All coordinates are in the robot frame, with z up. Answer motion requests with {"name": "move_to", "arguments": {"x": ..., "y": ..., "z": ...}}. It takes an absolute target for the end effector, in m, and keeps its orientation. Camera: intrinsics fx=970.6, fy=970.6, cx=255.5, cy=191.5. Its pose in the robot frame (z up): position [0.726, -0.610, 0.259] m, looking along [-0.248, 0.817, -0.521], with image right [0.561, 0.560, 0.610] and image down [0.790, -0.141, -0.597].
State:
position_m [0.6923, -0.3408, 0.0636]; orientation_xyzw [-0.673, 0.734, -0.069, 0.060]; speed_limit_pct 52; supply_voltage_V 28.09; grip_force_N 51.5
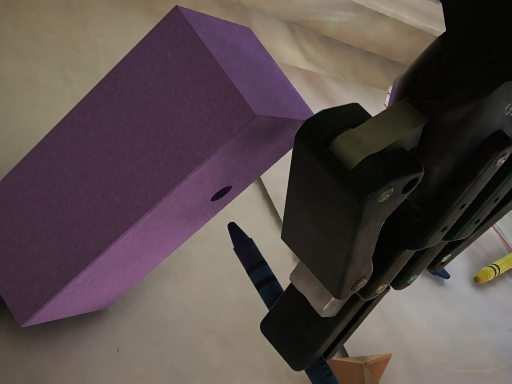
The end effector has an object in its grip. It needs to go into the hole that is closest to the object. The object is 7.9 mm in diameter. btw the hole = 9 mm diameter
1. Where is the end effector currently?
[0.6923, -0.3408, 0.0636]
